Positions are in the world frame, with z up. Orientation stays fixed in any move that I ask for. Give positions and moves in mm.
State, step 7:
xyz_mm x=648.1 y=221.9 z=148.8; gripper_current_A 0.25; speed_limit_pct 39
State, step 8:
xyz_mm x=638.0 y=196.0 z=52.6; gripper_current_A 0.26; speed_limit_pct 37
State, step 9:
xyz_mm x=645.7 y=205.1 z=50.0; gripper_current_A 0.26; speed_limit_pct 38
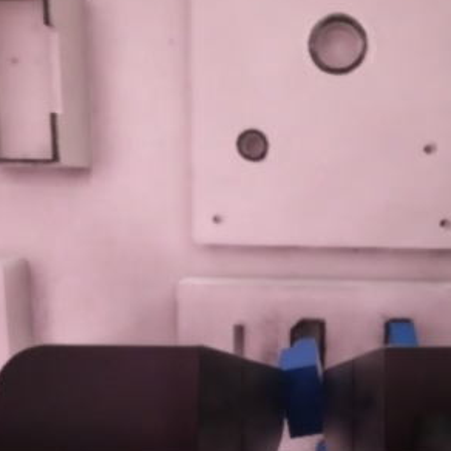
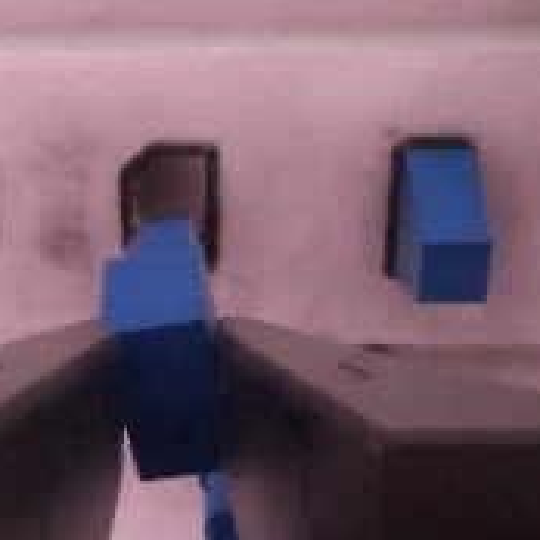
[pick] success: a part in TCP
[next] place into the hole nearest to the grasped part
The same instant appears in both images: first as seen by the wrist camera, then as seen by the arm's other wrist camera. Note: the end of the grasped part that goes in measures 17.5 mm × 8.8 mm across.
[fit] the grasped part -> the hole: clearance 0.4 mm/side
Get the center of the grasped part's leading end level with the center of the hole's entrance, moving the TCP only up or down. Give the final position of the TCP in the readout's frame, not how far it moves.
x=645.7 y=205.1 z=27.9
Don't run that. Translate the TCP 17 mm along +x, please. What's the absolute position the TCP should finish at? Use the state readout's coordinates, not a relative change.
x=662.7 y=205.1 z=50.0
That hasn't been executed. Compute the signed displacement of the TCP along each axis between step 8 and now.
x=7.7 y=9.1 z=-2.6
